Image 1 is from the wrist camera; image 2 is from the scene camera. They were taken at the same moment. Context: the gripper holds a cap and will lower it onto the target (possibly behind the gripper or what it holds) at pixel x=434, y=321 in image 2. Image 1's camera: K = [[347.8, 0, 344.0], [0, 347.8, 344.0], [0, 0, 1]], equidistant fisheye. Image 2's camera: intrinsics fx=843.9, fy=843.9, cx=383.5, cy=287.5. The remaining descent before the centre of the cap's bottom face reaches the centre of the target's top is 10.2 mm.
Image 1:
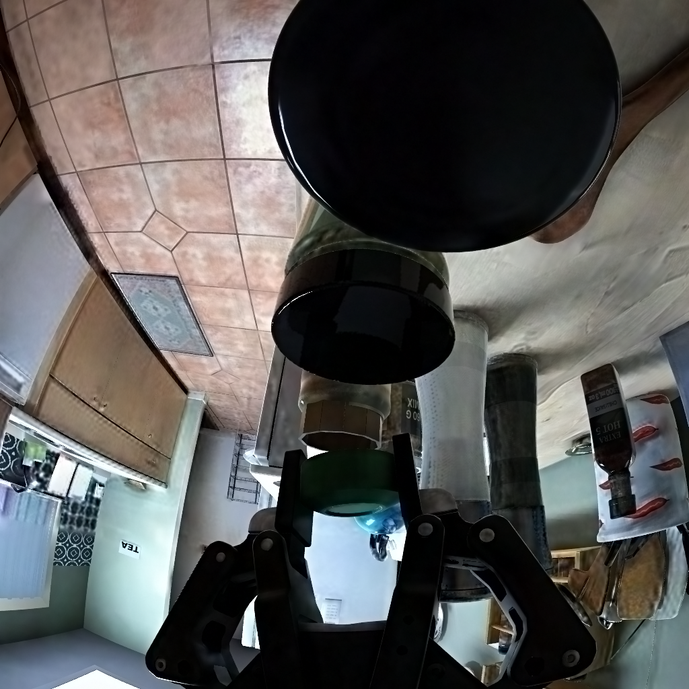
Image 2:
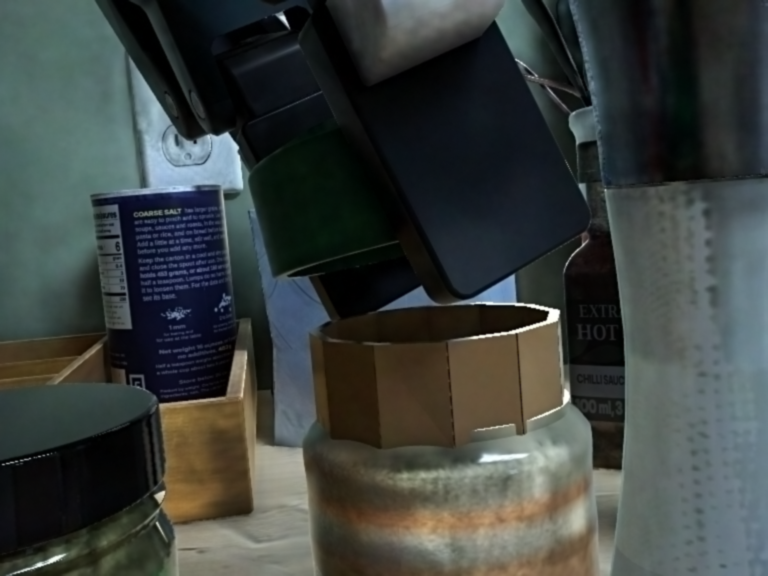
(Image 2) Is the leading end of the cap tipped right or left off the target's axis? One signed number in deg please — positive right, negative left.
9
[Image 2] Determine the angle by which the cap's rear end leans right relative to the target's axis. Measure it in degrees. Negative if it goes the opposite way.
-9
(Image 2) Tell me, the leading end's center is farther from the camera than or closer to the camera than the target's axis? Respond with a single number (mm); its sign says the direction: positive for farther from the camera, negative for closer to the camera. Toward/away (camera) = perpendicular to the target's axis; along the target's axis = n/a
5.1
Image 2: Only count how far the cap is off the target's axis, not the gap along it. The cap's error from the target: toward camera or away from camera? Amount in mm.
Away from camera, 5.1 mm.
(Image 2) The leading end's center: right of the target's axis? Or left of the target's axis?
Left
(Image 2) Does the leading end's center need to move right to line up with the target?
Yes
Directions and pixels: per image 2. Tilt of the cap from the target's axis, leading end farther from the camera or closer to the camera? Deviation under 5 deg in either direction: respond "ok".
Closer
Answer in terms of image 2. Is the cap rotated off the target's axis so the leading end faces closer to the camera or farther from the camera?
Closer
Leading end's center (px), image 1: [350, 467]
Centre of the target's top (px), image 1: [339, 443]
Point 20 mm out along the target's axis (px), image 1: [335, 489]
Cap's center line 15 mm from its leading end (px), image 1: [352, 502]
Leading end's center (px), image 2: [410, 247]
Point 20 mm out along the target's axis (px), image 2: [423, 178]
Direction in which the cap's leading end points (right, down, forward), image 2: [0.23, 0.97, -0.02]
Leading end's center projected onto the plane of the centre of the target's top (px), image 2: [415, 317]
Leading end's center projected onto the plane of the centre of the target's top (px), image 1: [352, 443]
